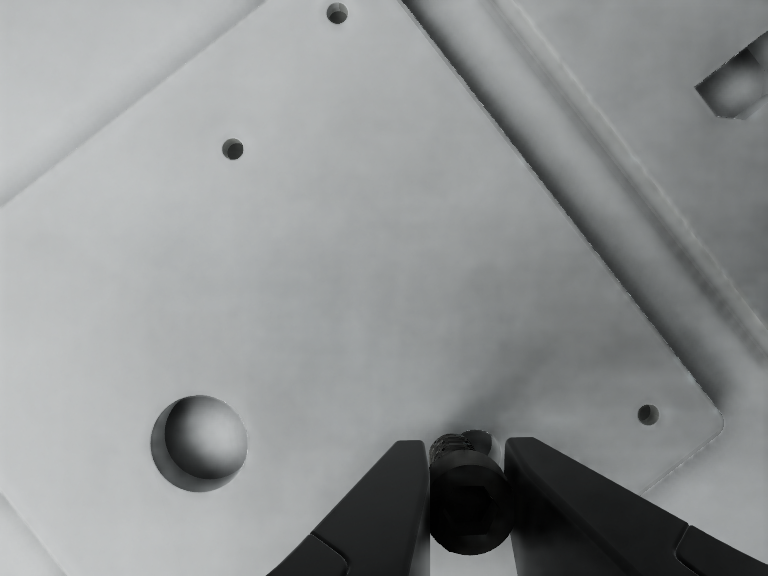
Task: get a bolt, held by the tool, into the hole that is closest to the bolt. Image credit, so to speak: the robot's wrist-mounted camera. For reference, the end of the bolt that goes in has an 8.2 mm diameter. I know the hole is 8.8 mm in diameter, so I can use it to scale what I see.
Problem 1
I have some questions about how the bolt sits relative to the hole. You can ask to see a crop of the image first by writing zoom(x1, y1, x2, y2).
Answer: zoom(360, 370, 520, 530)
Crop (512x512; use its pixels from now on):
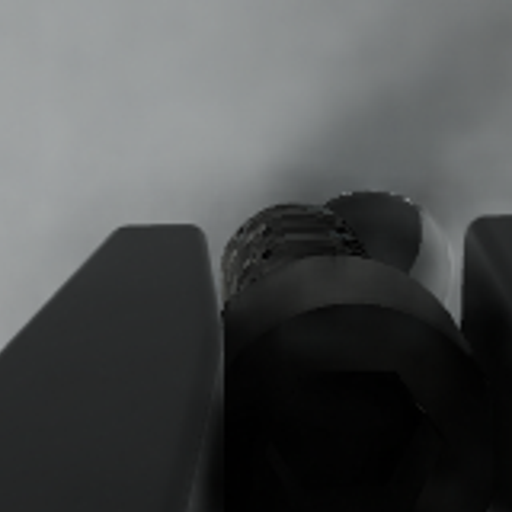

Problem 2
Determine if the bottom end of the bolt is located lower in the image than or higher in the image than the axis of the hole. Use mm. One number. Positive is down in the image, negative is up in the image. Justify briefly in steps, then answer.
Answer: Leading end at (293, 274), hole at (369, 271)
Gap along the axis ≈ 2.6 mm
Pushed straight in, it lands at (288, 263)
Its miss has a component of 8.6 px up in the image
Scale that way ≈ 17.9 px/mm
Offset = 8.6 / 17.9 = 0.5 mm
So: -0.5

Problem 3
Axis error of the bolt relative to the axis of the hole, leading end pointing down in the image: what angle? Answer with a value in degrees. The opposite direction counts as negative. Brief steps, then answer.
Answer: Leading end at (293, 274)
20 mm back along its center line: (332, 388)
If it were straight, that would be at (335, 379)
The difference has a component of 9.3 px down in the image
At about 21.68 px/mm, that's 9.3 / 21.68 = 0.4 mm
Its tail end leans asin(0.4 / 20) = 1° that way, so its leading end points up in the image
So: -1

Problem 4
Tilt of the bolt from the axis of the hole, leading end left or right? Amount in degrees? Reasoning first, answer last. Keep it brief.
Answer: Leading end at (293, 274)
20 mm back along its center line: (332, 388)
If it were straight, that would be at (335, 379)
The difference has a component of 2.8 px left
At about 21.74 px/mm, that's 2.8 / 21.74 = 0.1 mm
Its tail end leans asin(0.1 / 20) = 0° that way
So: 0°

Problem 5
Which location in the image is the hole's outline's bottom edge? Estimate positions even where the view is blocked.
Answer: (369, 351)

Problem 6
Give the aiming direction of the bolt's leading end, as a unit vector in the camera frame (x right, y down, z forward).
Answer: [0.00, -0.03, 1.00]
